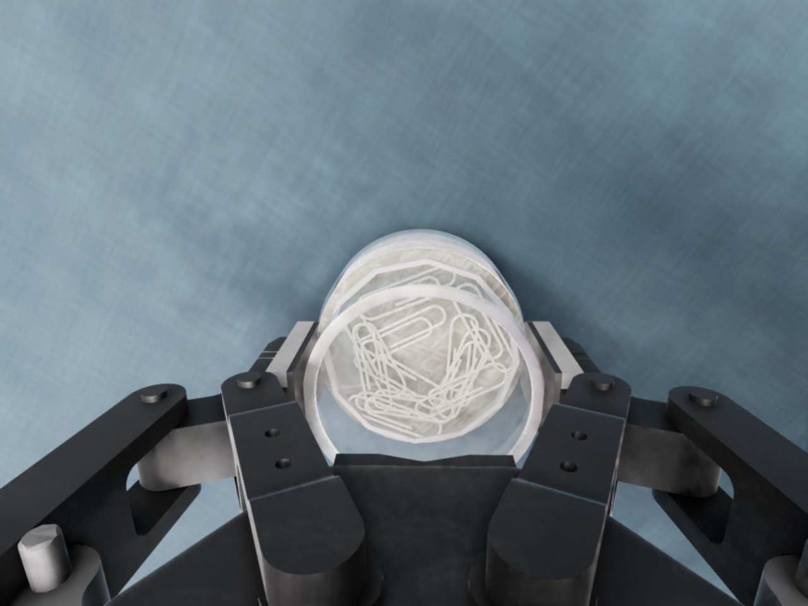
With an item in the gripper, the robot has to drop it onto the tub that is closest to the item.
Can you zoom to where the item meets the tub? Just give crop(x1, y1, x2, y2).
crop(240, 200, 630, 590)
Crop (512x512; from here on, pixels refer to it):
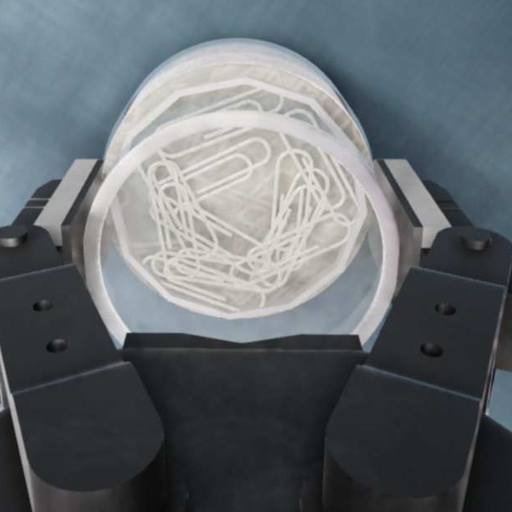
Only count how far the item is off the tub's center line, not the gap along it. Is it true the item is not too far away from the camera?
No
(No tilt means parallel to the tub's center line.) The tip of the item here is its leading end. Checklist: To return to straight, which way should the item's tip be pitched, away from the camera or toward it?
The tip should be pitched 2° away from the camera.
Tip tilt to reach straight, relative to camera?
2° away from the camera.
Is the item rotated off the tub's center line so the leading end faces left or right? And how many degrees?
0 degrees
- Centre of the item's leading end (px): (240, 236)
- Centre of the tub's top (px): (237, 204)
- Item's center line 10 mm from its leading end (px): (240, 259)
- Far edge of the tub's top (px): (239, 319)
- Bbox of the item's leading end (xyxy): [95, 95, 386, 358]
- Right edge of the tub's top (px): (368, 202)
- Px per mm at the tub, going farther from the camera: 4.4
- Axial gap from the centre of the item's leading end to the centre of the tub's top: 0.20 cm
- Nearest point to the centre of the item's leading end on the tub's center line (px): (237, 208)
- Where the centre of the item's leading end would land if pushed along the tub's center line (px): (240, 231)
